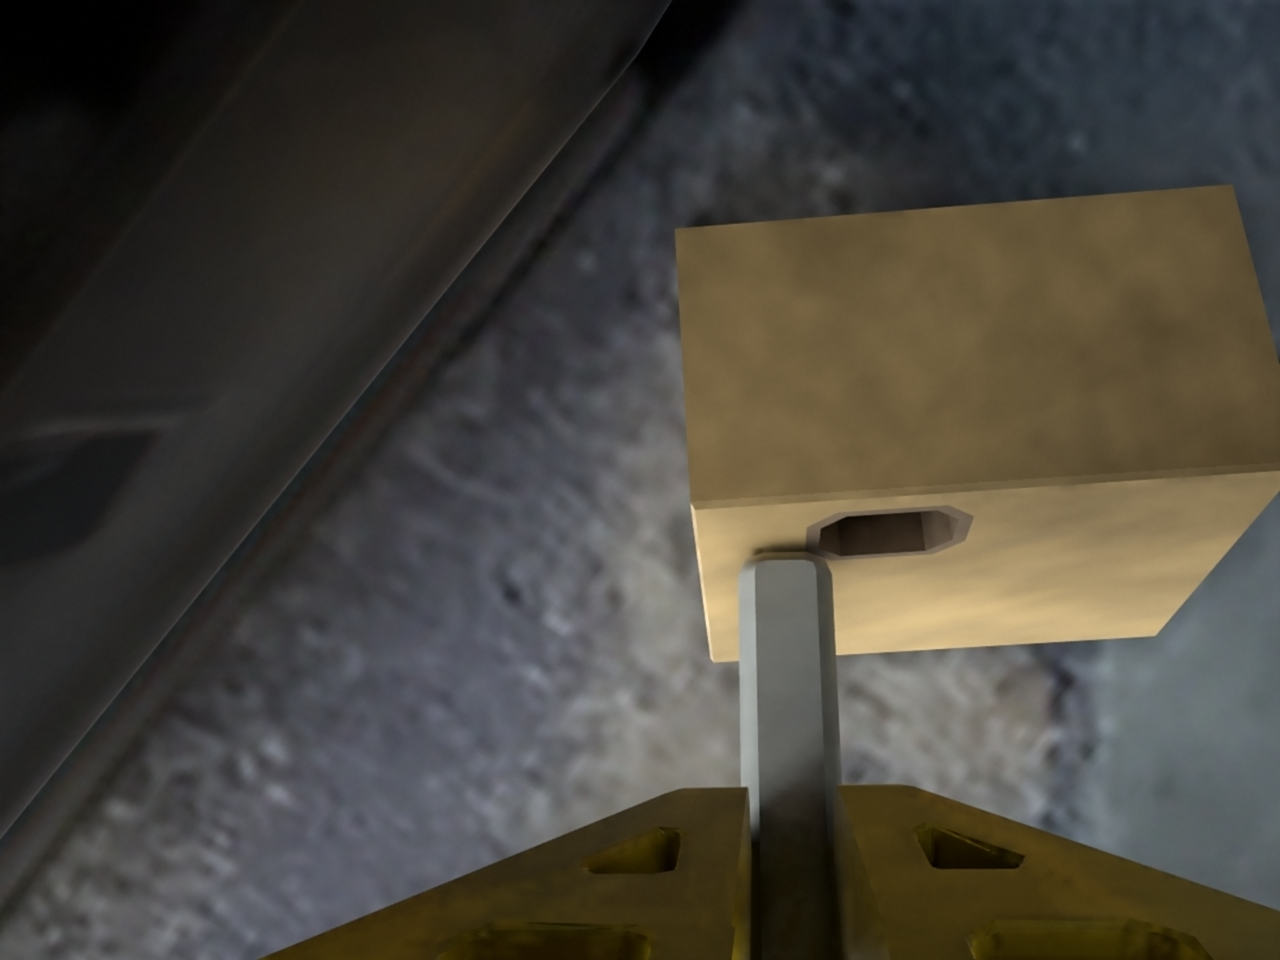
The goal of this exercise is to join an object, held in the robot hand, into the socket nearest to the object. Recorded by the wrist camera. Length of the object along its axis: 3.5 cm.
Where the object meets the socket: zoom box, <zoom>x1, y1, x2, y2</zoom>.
<zoom>440, 300, 1100, 960</zoom>
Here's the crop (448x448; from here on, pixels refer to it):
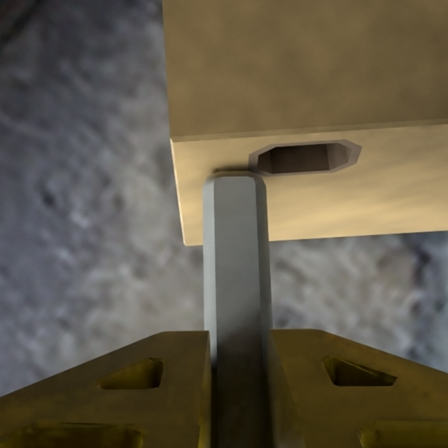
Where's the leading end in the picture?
(233,175)
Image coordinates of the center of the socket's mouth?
(303,158)
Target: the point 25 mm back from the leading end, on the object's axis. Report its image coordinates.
(240,396)
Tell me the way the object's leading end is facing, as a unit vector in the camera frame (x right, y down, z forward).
[0.02, -0.88, 0.47]
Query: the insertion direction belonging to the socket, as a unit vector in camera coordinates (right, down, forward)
[-0.04, -0.91, 0.41]
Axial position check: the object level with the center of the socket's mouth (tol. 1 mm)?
yes
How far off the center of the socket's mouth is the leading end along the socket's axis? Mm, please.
0.5 mm
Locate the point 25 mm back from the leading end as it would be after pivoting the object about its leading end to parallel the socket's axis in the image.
(252,399)
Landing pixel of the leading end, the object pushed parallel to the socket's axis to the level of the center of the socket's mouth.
(233,172)
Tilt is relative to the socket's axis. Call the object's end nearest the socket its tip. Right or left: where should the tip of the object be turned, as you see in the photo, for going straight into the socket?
left
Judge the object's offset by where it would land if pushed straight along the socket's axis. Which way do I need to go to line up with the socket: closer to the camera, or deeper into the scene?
Closer to the camera.
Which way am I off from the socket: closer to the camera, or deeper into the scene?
Deeper into the scene.
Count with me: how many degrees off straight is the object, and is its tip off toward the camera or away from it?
4 degrees, away from the camera.
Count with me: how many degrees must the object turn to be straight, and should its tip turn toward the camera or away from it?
4 degrees, toward the camera.
